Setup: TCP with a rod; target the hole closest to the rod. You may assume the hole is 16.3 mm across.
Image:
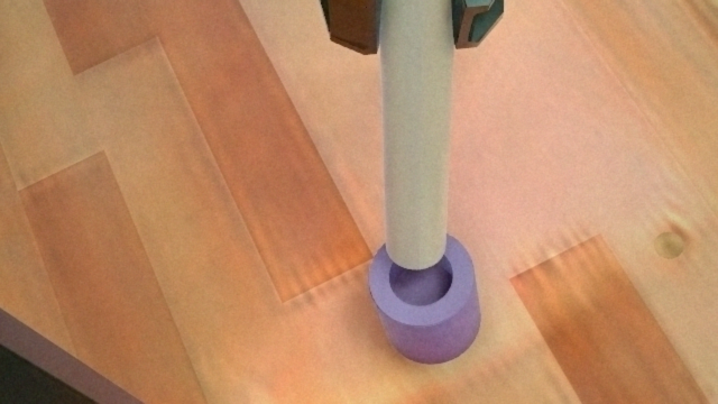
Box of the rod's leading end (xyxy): [385, 222, 445, 270]
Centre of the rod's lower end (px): (415, 246)
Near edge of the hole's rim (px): (428, 304)

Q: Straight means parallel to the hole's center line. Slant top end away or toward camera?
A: toward

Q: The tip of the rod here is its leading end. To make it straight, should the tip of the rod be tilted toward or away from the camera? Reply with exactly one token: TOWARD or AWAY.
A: AWAY
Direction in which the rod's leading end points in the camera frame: [0.04, 0.63, 0.78]
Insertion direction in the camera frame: [0.15, 0.43, 0.89]

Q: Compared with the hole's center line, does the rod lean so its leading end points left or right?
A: Left

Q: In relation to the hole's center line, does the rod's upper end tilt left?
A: No

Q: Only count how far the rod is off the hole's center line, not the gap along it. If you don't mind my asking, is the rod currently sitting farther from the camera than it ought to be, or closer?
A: farther
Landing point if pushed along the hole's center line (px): (417, 252)
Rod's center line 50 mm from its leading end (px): (416, 109)
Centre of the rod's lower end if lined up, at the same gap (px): (419, 269)
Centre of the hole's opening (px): (420, 275)
